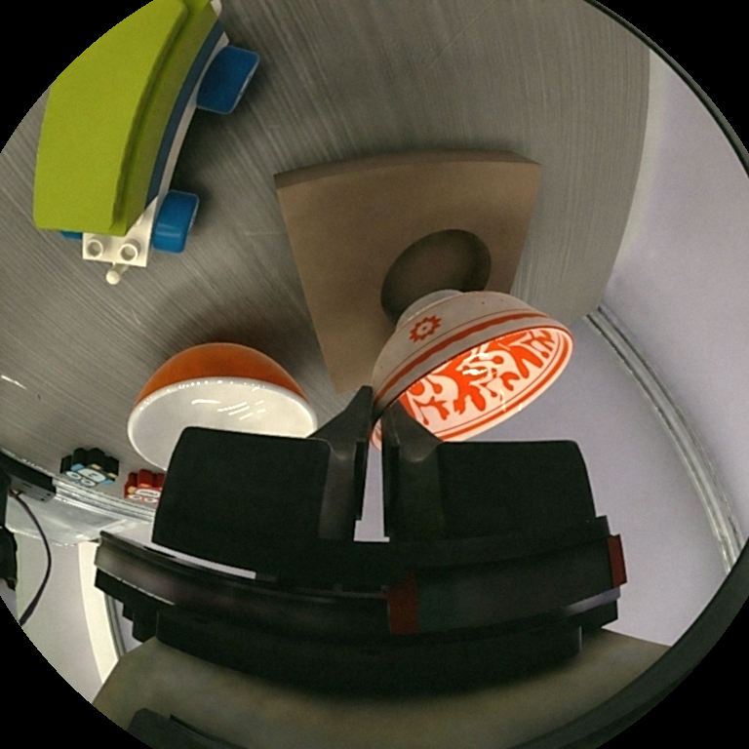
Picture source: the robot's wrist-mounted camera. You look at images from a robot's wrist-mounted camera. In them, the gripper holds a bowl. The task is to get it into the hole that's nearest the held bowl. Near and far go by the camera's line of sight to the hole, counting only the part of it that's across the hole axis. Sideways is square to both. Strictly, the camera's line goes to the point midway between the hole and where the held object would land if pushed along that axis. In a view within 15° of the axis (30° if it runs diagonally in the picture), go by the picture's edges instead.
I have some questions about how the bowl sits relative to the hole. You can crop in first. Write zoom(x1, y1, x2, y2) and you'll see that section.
zoom(280, 180, 610, 510)
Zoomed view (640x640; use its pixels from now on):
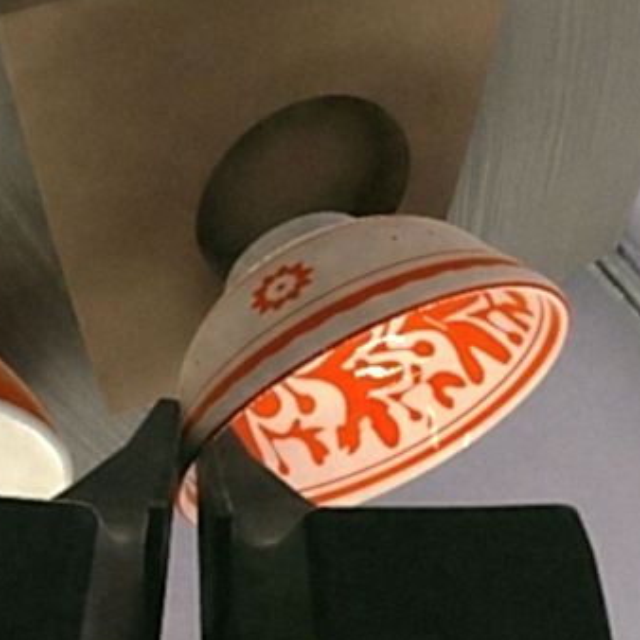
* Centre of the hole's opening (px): (310, 203)
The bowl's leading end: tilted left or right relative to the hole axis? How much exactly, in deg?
Right, 4°
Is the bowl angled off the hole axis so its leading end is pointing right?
Yes
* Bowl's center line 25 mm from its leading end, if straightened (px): (338, 331)
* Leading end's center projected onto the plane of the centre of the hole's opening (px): (291, 260)
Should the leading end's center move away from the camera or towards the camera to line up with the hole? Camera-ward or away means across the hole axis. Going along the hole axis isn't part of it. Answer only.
Towards
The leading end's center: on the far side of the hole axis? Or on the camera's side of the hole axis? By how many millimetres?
Far side, 16 mm
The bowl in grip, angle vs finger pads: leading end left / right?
Left
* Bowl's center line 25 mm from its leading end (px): (334, 334)
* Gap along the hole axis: 6 mm
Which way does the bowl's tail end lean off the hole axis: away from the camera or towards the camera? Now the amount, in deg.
Away, 1°
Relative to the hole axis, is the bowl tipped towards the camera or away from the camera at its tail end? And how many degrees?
Away, 1°
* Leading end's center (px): (300, 273)
